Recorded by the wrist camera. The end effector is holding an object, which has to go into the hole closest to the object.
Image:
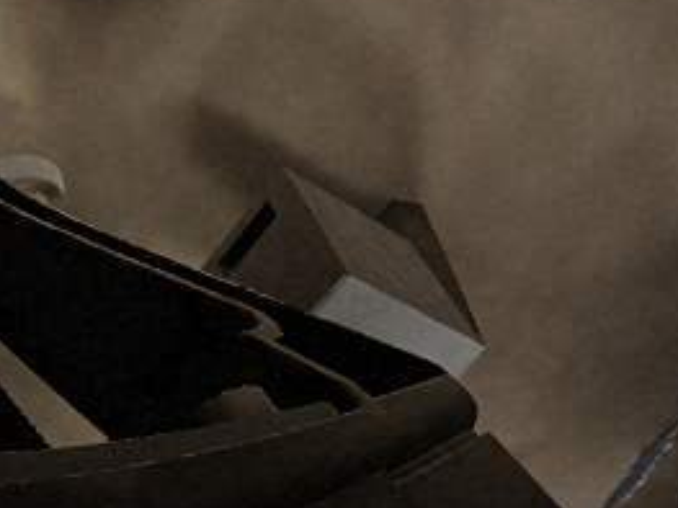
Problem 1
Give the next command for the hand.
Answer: Tilt the object's back end 10° up in the image and 14° away from the camera, pivoting on its leading end. Roll it 15° counterclockwise, as seen from its back end. Move the object 8 mm up in the image and 1 mm towards the camera. Then push it straight in.
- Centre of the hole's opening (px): x=246, y=240
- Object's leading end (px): x=57, y=204
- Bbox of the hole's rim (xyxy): [217, 198, 276, 281]
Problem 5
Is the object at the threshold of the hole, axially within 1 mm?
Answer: No
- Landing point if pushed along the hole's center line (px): x=219, y=285
